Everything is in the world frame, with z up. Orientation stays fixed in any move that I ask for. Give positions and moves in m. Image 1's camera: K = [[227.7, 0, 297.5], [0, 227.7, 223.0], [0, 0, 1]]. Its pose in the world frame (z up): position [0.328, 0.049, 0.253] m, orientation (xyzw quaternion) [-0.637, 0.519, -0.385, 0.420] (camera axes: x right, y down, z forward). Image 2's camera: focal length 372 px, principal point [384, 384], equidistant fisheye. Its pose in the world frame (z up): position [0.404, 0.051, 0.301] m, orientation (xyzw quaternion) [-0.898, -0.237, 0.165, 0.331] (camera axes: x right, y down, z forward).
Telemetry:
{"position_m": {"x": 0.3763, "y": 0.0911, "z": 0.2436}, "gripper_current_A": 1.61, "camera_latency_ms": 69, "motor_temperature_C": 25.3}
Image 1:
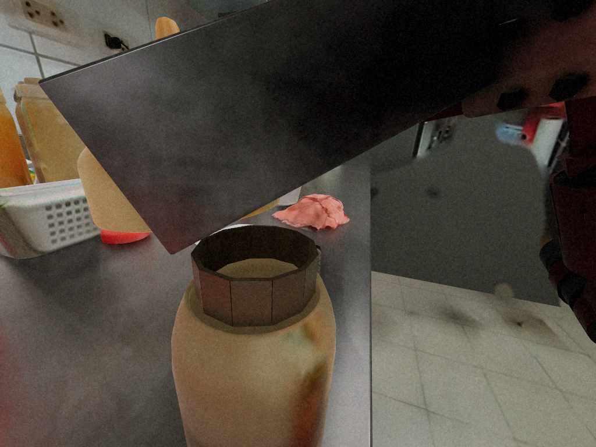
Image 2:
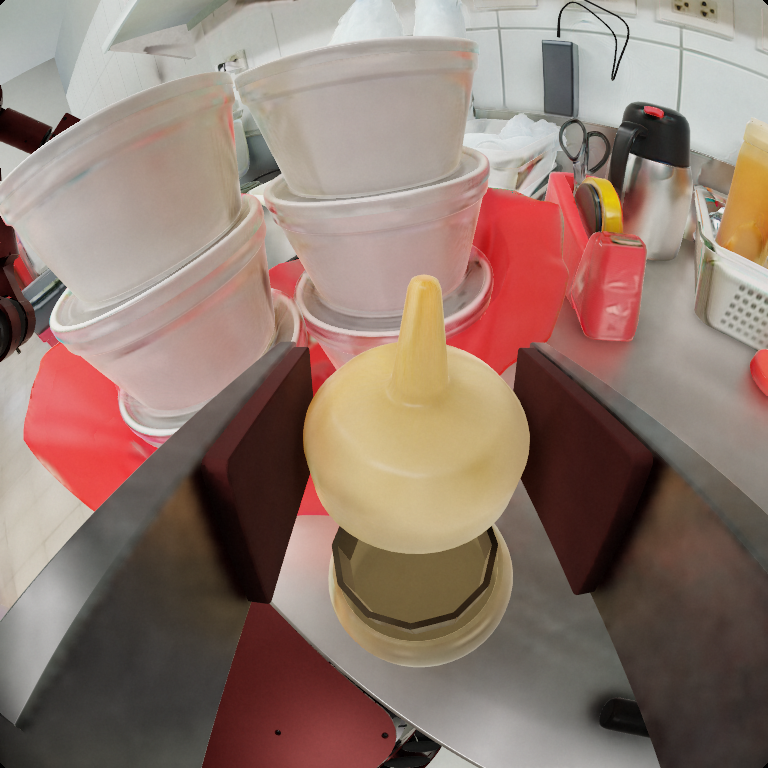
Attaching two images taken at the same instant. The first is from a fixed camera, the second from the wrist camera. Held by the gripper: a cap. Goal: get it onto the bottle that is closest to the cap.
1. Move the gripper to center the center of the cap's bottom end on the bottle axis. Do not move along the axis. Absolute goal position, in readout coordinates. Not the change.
{"x": 0.3828, "y": 0.0777, "z": 0.2436}
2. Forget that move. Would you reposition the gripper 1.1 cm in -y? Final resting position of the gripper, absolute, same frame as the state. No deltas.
{"x": 0.3763, "y": 0.0801, "z": 0.2436}
